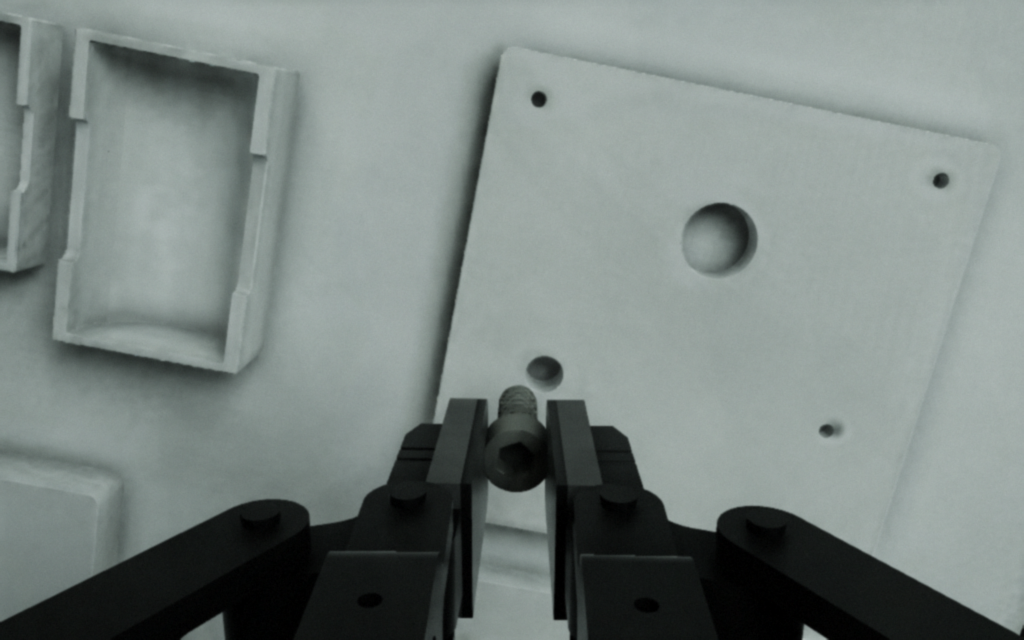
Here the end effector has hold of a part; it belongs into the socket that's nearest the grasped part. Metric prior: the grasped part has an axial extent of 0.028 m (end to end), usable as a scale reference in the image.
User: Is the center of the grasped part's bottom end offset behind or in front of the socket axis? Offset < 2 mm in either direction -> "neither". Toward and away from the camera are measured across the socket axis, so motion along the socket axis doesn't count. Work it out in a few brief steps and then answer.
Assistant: Leading end at [518, 403], socket at [544, 374]
Gap along the axis ≈ 21.3 mm
Pushed straight in, it lands at [518, 373]
Its miss has a component of 2.3 px toward the viewer
Scale that way ≈ 4.14 px/mm
Offset = 2.3 / 4.14 = 0.6 mm
=> neither

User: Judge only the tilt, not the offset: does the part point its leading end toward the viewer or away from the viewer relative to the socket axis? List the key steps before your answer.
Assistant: Leading end at [518, 403]
20 mm back along its center line: [516, 443]
If it were straight, that would be at [518, 437]
The difference has a component of 5.4 px away from the viewer
At about 5.1 px/mm, that's 5.4 / 5.1 = 1.1 mm
Its tail end leans asin(1.1 / 20) = 3° that way, so its leading end points toward the viewer
=> toward

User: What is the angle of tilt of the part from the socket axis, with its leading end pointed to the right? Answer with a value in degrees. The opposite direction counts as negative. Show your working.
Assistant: Leading end at [518, 403]
20 mm back along its center line: [516, 443]
If it were straight, that would be at [518, 437]
The difference has a component of 1.6 px to the left
At about 5.41 px/mm, that's 1.6 / 5.41 = 0.3 mm
Its tail end leans asin(0.3 / 20) = 1° that way, so its leading end points to the right
=> +1
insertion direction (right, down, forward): [0.01, -0.23, 0.97]
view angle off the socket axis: 17°
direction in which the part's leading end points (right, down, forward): [0.02, -0.28, 0.96]
